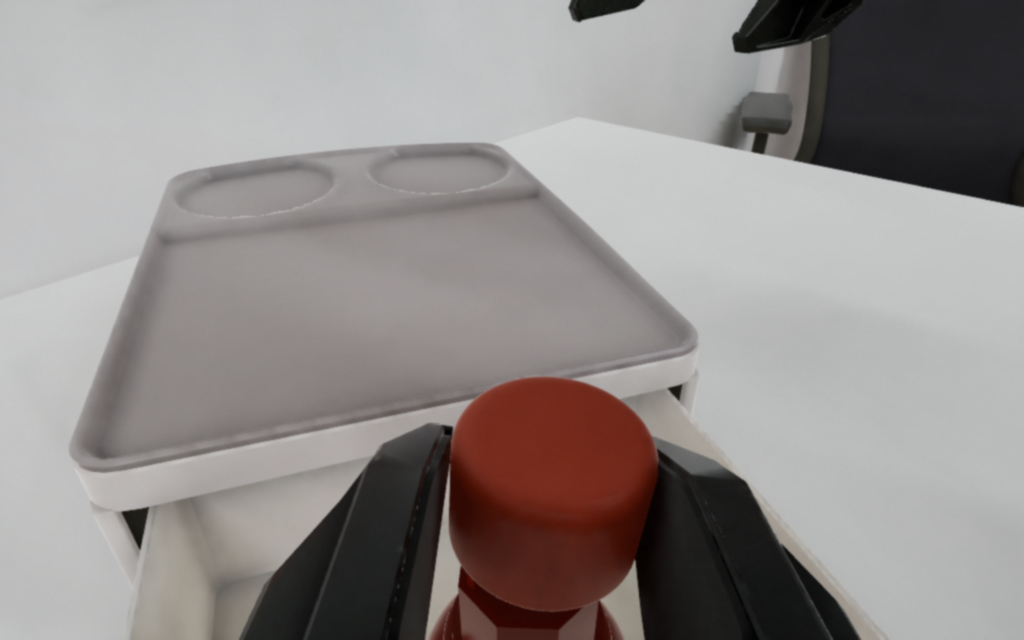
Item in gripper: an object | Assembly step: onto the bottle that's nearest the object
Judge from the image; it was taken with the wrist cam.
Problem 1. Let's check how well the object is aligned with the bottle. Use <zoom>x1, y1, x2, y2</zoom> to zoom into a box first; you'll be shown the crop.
<zoom>310, 300, 650, 640</zoom>
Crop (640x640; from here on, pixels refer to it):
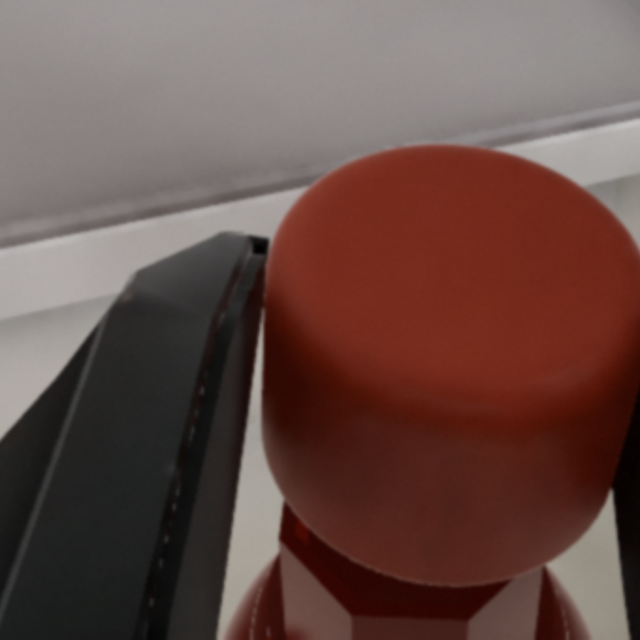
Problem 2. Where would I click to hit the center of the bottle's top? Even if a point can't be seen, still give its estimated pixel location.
(413, 494)
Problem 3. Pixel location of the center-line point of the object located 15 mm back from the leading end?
(456, 299)
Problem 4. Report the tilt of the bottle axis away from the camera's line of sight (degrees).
37
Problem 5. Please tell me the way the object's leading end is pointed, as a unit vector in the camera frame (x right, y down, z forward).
[-0.07, 0.84, 0.54]
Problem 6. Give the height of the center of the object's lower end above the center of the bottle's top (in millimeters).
9.8
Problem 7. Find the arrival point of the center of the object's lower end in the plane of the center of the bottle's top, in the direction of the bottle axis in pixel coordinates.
(435, 497)
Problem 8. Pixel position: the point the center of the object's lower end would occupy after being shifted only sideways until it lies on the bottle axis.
(415, 421)
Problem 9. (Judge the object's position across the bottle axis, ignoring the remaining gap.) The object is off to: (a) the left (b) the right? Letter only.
b
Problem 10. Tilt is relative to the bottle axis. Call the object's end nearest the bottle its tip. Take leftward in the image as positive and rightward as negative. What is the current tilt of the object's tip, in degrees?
4°
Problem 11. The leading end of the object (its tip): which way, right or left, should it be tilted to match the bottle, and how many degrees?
Right, 4°
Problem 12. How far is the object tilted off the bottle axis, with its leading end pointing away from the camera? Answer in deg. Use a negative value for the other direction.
0
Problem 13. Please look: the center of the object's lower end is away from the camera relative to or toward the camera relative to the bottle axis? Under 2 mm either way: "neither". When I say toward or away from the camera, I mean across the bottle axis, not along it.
neither
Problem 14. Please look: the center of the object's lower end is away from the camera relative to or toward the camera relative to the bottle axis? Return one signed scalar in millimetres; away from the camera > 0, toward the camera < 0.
-0.2
